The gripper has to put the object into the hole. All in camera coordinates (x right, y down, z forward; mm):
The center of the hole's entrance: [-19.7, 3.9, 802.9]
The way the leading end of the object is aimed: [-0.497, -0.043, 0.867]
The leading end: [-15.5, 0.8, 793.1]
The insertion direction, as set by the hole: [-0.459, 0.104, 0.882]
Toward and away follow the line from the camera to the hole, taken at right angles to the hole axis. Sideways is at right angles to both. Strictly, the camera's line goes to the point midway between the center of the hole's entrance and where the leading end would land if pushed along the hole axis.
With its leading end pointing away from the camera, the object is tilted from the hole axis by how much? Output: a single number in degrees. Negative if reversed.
-1
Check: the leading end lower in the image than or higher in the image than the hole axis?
Higher
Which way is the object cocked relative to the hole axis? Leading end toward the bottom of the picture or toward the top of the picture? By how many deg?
9° up
